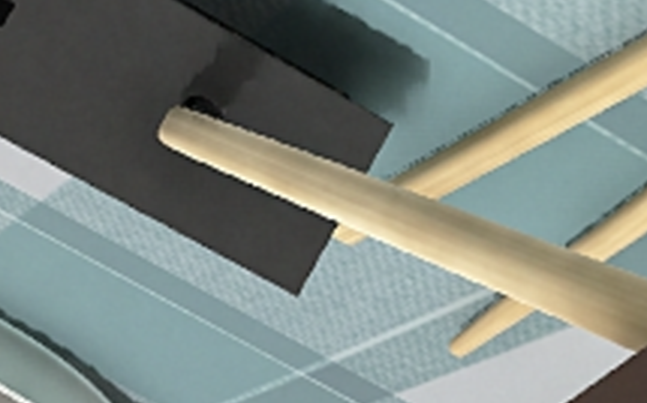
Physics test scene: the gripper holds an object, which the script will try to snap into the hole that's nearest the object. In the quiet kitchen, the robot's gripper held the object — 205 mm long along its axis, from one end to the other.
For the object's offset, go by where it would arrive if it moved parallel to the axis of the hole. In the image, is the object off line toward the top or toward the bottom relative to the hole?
Toward the bottom
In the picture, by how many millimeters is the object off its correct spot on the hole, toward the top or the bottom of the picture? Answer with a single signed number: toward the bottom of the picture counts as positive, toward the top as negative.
+0.6 mm
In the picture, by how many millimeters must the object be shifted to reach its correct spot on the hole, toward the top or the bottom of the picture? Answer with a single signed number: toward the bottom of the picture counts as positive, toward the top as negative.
-0.6 mm
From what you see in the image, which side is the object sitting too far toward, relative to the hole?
The left
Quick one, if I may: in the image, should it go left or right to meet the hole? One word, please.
right
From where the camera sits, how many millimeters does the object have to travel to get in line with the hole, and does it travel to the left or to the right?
2.9 mm, to the right
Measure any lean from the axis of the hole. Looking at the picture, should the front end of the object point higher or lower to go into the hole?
higher
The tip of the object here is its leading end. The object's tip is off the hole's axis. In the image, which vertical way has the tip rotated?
Down
